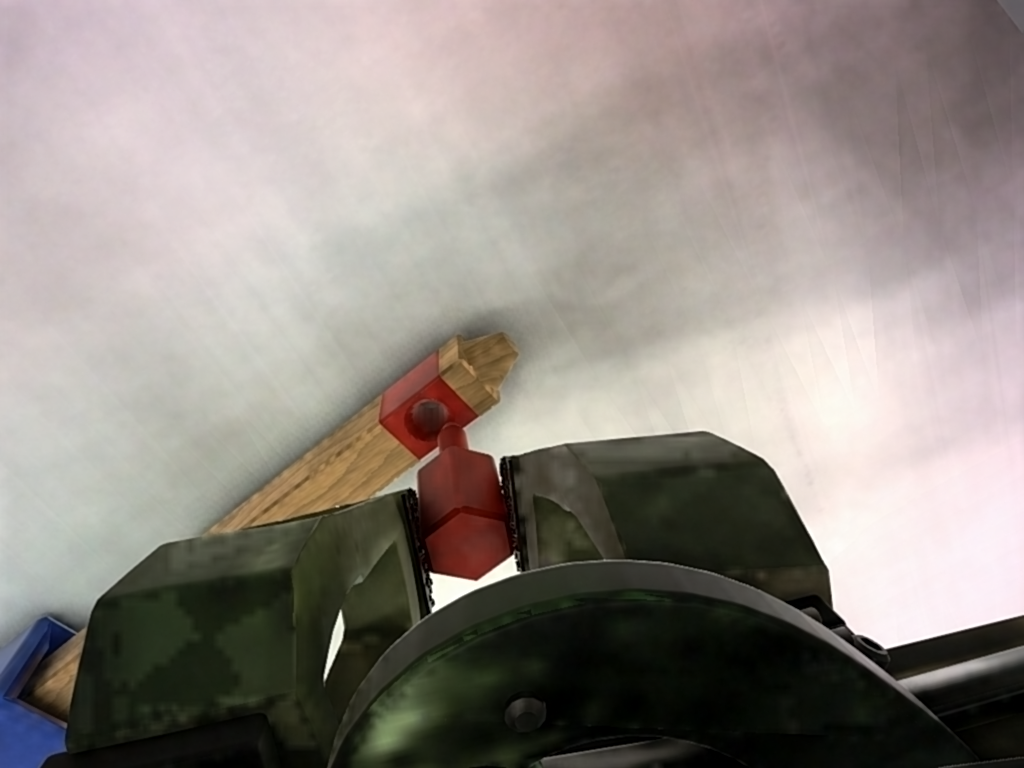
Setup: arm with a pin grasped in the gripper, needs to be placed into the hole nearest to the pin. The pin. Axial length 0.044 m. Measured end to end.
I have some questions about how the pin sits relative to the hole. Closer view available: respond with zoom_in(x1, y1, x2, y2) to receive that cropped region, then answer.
zoom_in(380, 370, 510, 500)
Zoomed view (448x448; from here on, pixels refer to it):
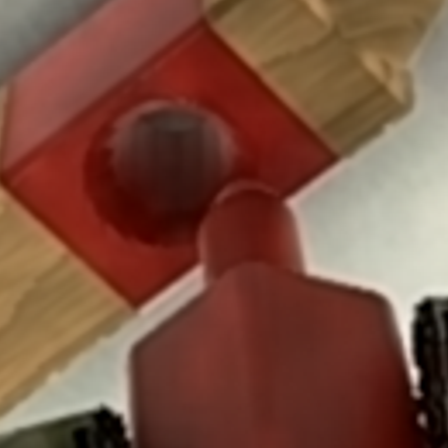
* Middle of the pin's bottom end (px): (243, 196)
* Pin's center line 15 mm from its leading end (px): (261, 314)
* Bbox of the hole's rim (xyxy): [91, 103, 251, 240]
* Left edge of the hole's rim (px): (90, 173)
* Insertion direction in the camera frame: [-0.10, -0.46, 0.88]
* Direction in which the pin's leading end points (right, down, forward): [-0.16, -0.46, 0.87]
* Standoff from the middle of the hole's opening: 3 mm
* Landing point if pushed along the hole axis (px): (242, 172)
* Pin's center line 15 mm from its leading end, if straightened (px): (247, 314)
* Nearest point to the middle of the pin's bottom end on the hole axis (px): (171, 196)

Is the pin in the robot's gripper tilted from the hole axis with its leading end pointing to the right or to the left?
Left

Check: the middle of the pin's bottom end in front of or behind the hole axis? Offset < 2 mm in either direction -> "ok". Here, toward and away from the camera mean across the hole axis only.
ok
